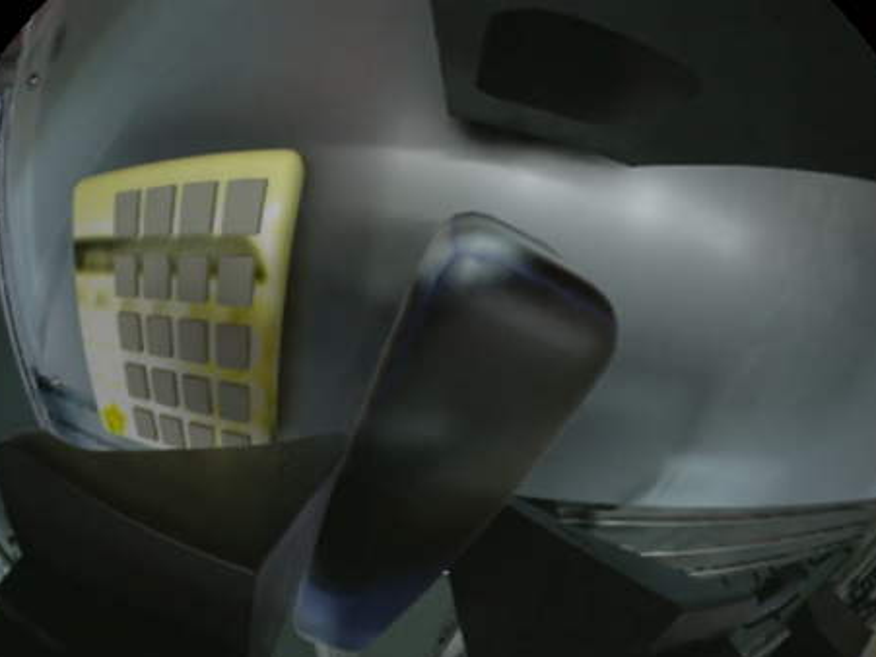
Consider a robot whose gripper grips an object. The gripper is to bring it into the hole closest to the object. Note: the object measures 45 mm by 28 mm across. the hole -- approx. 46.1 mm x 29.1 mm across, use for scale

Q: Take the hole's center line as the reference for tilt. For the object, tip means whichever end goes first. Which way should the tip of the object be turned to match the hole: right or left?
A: Left

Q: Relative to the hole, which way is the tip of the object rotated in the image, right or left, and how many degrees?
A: Right, 12.5 degrees

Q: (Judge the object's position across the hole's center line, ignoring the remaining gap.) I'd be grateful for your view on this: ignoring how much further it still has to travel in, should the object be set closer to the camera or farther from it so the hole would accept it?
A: farther

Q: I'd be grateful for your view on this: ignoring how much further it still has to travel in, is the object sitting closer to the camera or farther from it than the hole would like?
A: closer
